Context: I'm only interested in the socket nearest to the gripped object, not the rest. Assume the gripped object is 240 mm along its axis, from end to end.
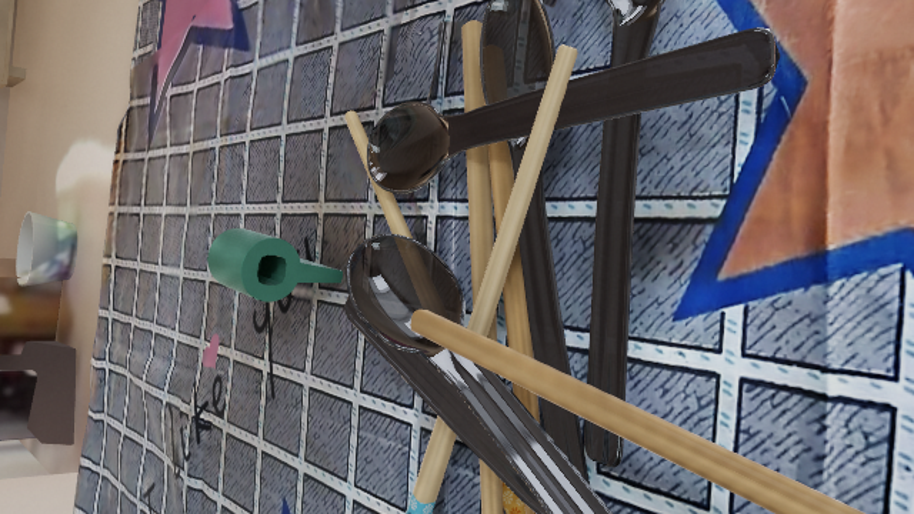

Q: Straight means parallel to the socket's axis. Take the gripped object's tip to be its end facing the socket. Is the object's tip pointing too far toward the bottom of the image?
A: No
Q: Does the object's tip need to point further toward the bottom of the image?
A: Yes
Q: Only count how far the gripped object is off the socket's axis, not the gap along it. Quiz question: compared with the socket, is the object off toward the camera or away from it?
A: Toward it
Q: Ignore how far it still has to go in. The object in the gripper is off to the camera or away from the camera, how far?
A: To the camera, 2.7 mm.
